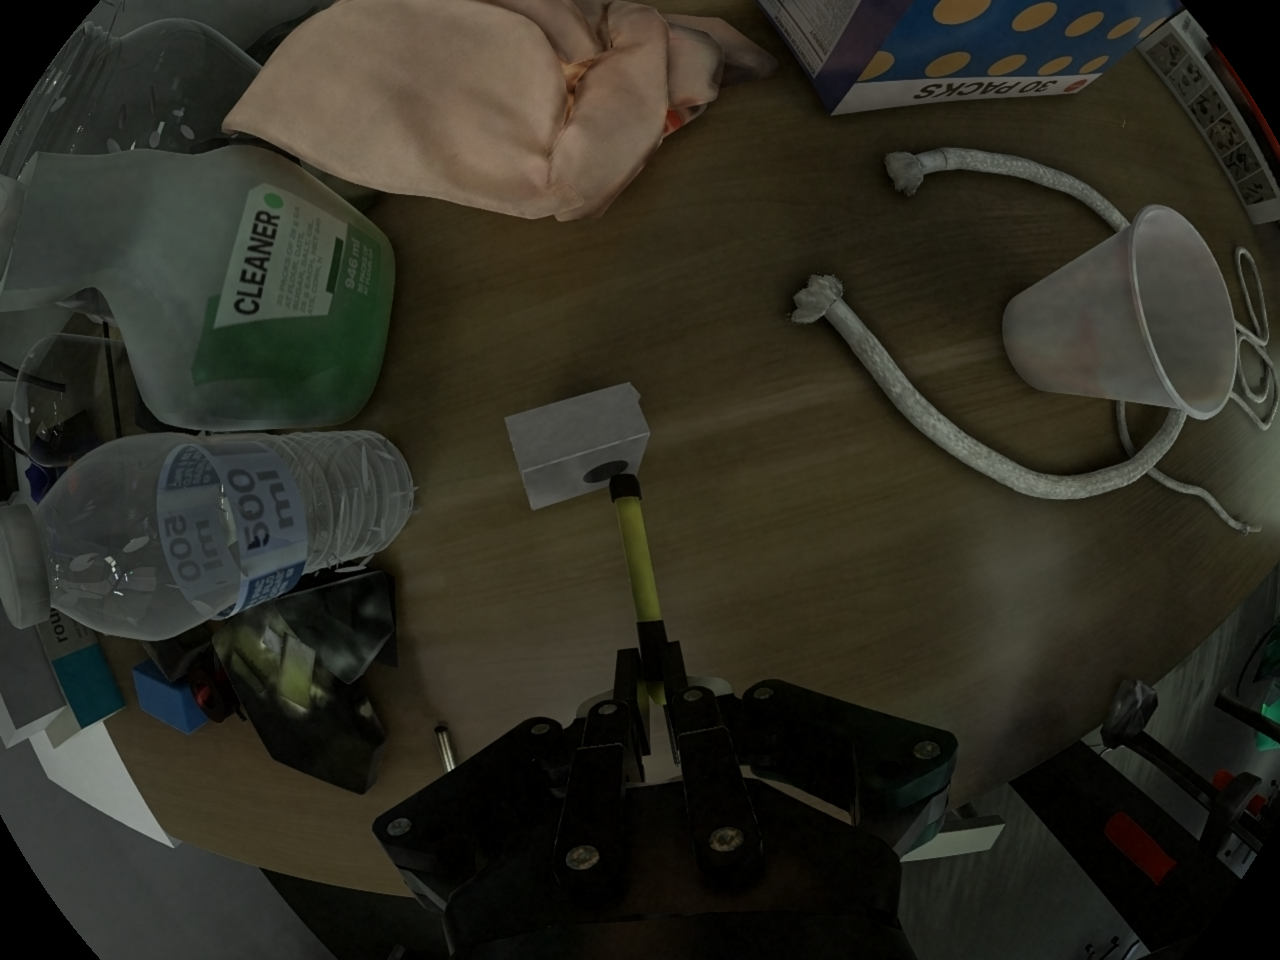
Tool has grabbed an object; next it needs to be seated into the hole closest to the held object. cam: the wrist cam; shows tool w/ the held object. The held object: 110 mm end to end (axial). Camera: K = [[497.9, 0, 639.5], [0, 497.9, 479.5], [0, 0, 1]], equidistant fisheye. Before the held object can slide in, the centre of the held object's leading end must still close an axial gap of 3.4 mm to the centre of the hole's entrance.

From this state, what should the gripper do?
Tilt the object's tail end 15° to the right, pivoting on its leading end. Shift the object 5.3 mm to the left and 3.3 mm toward the viewer. Then slide it straight in.
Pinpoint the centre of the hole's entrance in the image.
[605, 471]
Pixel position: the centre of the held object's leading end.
[623, 477]
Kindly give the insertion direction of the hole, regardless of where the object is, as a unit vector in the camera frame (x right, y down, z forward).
[-0.36, -0.89, 0.28]
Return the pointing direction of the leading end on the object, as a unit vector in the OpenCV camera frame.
[-0.10, -0.96, 0.27]
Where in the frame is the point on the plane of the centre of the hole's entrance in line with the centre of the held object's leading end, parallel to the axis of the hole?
[620, 469]
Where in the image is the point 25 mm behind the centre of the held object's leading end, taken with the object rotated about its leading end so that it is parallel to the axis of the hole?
[647, 539]
